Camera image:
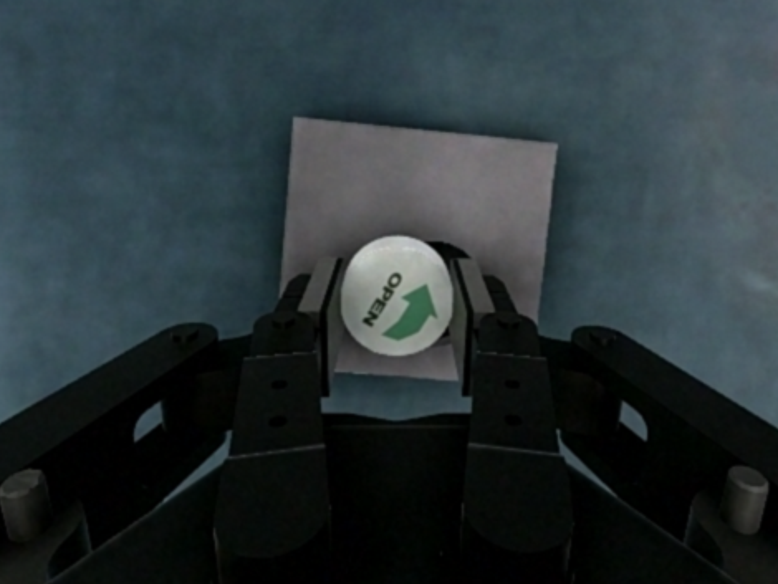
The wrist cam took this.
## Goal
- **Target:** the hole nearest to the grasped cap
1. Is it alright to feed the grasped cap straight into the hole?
Not yet. Tilt the grasped cap's rear end 6° toward the top of the picture, pivoting on its leading end. Move the grasped cap 10.7 mm to the right and 2.8 mm toward the bottom of the picture. Then push it straight in.
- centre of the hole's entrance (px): (432, 294)
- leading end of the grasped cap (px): (397, 288)
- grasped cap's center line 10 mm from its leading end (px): (397, 298)
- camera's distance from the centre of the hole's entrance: 17.1 cm
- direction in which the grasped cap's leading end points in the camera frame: [-0.04, -0.18, 0.98]
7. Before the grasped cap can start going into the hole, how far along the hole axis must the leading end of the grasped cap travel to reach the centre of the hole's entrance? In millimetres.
Hard to tell from nearly end-on: probably 0 to 9 mm. A side view would help.
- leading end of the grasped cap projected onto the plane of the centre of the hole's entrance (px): (397, 285)
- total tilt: 6°
